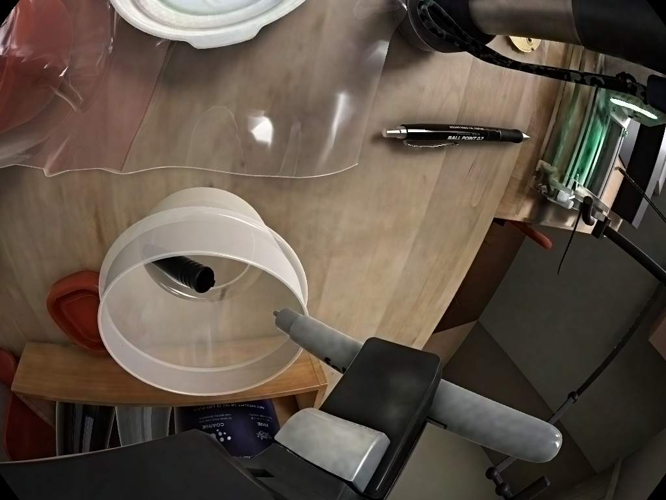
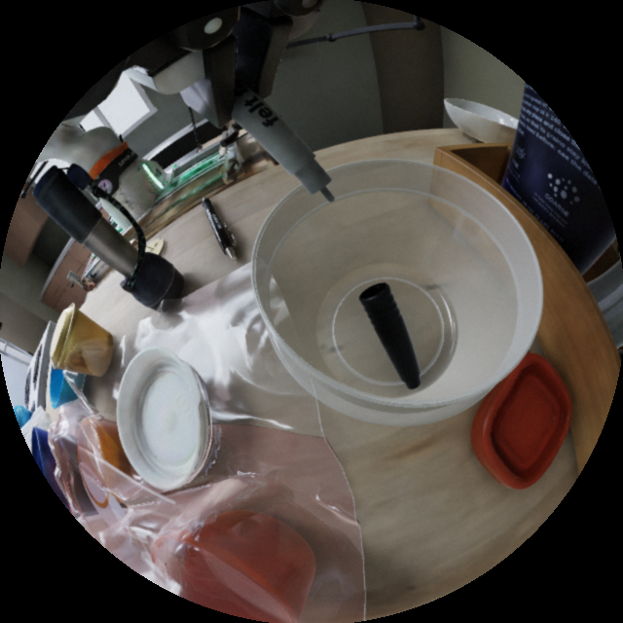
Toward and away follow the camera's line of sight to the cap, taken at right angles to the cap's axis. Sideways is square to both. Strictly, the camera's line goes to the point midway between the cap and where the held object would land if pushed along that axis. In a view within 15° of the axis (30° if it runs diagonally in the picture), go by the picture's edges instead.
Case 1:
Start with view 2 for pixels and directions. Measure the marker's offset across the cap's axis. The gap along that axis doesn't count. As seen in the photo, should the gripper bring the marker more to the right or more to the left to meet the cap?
It should bring it more to the left.

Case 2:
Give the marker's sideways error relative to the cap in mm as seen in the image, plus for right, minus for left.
+3 mm

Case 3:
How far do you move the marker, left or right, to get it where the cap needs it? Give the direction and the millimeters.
3 mm left

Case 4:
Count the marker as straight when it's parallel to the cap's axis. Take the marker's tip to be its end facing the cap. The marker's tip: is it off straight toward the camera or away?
Away, by 22°.

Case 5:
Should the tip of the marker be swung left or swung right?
It should be swung left.

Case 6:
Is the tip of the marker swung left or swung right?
It's swung right.

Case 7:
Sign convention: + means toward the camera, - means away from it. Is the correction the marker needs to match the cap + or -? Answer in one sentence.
The correction is +.
